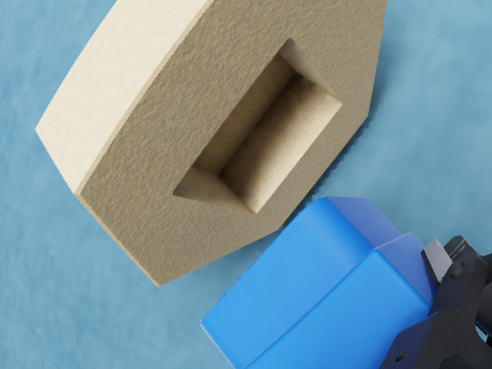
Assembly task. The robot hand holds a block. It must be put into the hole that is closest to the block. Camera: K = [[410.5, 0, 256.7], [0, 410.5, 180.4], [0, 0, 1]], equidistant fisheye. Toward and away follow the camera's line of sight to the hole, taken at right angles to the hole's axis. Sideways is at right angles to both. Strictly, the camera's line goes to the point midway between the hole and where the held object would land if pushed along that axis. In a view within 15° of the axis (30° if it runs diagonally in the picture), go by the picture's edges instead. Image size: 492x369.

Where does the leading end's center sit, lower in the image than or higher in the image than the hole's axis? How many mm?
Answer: lower, 27 mm
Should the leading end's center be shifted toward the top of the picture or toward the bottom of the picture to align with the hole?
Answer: up
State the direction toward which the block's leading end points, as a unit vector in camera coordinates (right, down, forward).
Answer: [-0.62, -0.68, 0.39]
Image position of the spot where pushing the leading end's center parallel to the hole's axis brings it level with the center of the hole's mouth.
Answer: (220, 189)
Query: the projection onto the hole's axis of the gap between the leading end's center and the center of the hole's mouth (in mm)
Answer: 39 mm
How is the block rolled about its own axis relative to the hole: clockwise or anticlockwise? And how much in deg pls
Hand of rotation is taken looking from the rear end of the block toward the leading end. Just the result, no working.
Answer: anticlockwise, 7°
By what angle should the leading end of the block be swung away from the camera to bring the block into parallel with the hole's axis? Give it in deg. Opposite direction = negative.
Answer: 3
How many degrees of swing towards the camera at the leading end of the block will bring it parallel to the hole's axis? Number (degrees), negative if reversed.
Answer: -3
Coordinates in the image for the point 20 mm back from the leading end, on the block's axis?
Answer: (329, 301)
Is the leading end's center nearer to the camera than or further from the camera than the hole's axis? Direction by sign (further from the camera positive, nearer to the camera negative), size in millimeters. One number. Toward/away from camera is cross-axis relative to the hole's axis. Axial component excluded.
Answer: -4
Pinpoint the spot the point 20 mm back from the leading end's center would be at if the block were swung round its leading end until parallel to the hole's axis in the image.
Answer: (331, 298)
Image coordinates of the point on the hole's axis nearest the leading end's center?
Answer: (344, 203)
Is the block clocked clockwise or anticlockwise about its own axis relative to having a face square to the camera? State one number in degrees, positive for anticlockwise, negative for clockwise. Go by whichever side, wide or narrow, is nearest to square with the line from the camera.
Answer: 23
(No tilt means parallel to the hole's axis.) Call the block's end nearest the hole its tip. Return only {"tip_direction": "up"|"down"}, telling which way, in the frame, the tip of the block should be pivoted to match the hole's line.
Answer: {"tip_direction": "down"}
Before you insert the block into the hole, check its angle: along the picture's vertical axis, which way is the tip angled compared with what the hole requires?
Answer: Up
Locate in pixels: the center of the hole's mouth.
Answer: (270, 141)
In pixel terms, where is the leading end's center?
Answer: (290, 258)
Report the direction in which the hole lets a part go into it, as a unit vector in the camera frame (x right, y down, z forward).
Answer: [-0.66, -0.60, 0.45]
